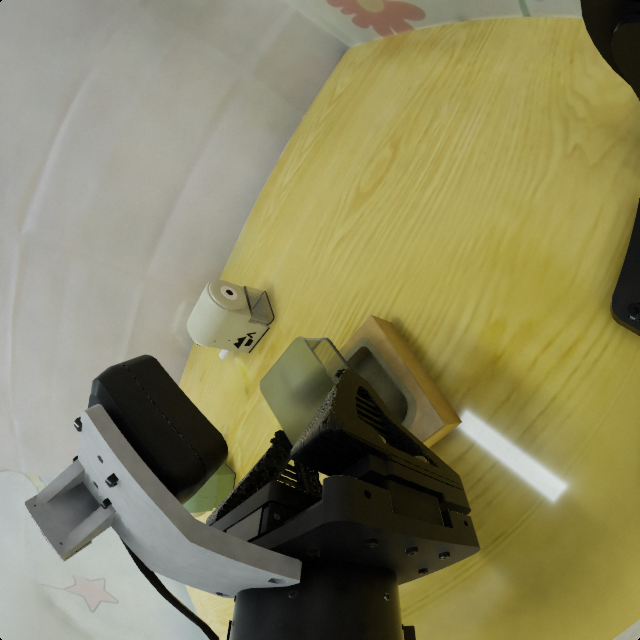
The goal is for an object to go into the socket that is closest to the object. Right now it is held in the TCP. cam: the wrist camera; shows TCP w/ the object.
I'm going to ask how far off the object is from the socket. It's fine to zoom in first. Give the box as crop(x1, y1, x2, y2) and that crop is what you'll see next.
crop(230, 270, 460, 500)
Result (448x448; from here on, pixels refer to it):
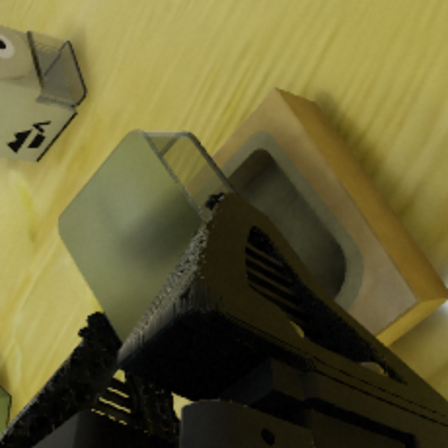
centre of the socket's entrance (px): (256, 255)
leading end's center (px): (191, 246)
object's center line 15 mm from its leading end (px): (160, 254)
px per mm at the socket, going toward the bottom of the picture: 2.9
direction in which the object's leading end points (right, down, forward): [0.61, 0.06, 0.79]
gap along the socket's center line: 27 mm
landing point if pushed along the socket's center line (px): (247, 249)
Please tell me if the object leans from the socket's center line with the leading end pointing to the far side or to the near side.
far side
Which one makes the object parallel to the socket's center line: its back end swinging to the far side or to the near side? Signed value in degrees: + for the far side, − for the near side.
9
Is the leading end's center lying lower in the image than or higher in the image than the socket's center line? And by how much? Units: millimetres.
2 mm higher
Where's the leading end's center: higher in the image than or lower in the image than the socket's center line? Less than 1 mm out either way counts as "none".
higher
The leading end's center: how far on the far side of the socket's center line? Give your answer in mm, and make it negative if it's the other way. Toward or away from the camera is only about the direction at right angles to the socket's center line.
4
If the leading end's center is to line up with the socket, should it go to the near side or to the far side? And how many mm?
4 mm to the near side
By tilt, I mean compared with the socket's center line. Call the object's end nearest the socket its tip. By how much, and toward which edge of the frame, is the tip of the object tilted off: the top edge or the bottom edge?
10° toward the top edge
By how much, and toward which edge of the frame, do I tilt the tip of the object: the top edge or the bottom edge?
10° toward the bottom edge
